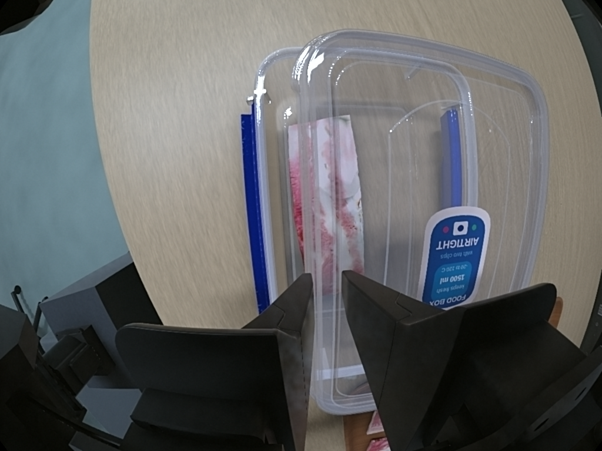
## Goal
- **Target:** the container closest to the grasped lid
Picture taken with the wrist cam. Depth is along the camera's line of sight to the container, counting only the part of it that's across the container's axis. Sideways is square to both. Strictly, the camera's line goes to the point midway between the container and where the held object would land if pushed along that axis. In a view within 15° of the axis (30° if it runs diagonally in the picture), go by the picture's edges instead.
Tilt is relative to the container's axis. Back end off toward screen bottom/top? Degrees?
Toward screen bottom, 5°

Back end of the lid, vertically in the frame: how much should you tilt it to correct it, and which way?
5°, up

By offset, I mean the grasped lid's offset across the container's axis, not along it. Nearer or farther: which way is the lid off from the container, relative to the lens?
Farther

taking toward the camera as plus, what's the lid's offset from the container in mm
-25 mm

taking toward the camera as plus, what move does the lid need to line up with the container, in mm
+25 mm
